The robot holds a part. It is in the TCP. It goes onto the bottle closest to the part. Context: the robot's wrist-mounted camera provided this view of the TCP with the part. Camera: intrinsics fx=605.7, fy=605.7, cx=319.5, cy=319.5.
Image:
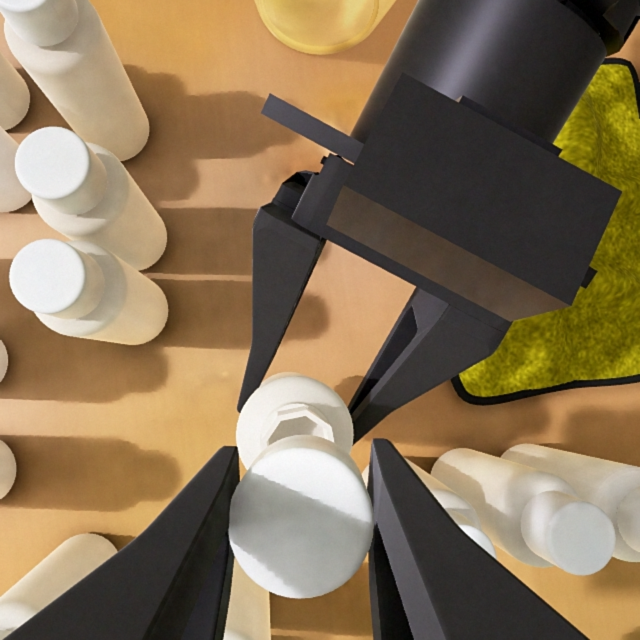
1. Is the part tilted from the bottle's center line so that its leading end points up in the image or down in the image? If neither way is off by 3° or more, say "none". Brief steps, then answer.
Leading end at [304, 497]
20 mm back along its center line: [301, 519]
If it were straight, that would be at [310, 522]
The difference has a component of 2.7 px up in the image
At about 5.99 px/mm, that's 2.7 / 5.99 = 0.5 mm
Its rear end leans asin(0.5 / 20) = 1° that way, so its leading end points down in the image
Answer: none

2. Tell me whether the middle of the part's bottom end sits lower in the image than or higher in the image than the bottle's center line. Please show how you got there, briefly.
Leading end at [304, 497], bottle at [299, 448]
Gap along the axis ≈ 34.0 mm
Pushed straight on, it lands at [296, 468]
Its miss has a component of 20.3 px down in the image
Scale that way ≈ 3.91 px/mm
Offset = 20.3 / 3.91 = 5.2 mm
Answer: Lower

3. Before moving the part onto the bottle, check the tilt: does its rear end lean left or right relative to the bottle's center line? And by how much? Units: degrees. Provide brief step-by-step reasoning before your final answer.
Leading end at [304, 497]
20 mm back along its center line: [301, 519]
If it were straight, that would be at [310, 522]
The difference has a component of 9.2 px left
At about 5.86 px/mm, that's 9.2 / 5.86 = 1.6 mm
Its rear end leans asin(1.6 / 20) = 5° that way, so its leading end points right
Answer: Left, 5°
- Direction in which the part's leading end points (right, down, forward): [0.00, 0.10, 1.00]
